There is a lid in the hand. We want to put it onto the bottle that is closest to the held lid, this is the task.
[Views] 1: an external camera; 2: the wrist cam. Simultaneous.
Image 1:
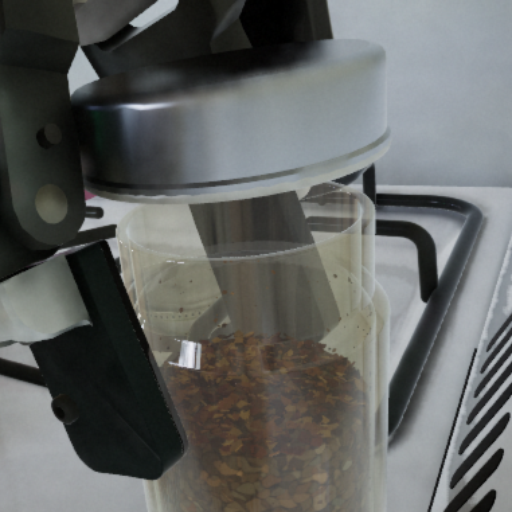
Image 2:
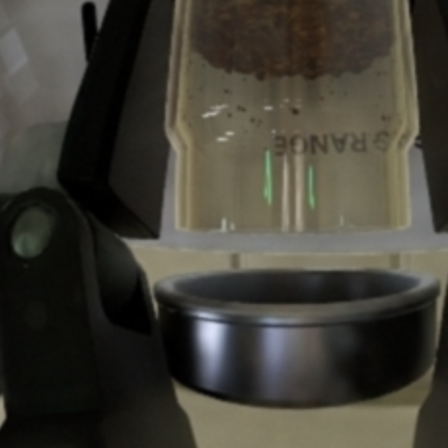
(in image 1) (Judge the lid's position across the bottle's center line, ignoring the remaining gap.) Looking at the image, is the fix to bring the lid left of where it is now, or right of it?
The fix is to bring it right.

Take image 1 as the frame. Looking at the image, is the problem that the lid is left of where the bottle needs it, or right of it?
It's left of it.

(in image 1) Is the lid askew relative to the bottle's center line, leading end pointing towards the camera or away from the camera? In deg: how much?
Towards, 1 degree

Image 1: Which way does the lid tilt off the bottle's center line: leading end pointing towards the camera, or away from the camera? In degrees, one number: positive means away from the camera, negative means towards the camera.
-1

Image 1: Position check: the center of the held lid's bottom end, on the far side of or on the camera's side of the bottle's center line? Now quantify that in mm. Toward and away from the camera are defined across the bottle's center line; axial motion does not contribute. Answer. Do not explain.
Far side, 1.6 mm

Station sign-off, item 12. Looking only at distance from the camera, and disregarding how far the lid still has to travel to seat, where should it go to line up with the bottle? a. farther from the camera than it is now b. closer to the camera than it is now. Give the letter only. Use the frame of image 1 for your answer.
b
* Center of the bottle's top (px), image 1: (238,212)
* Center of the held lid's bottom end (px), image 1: (225,158)
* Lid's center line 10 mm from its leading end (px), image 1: (219,92)
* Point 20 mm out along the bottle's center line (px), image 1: (228,81)
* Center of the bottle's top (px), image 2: (292,230)
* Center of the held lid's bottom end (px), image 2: (296,281)
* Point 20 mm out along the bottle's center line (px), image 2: (294,344)
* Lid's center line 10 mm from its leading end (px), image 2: (298,339)
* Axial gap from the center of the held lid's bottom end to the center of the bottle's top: 8.4 mm
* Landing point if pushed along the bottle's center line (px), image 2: (295,230)
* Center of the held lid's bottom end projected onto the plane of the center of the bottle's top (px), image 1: (229,209)

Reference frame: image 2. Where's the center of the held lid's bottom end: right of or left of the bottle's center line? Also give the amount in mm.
Right, 0.5 mm

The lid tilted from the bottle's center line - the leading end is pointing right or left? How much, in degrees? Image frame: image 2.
0 degrees
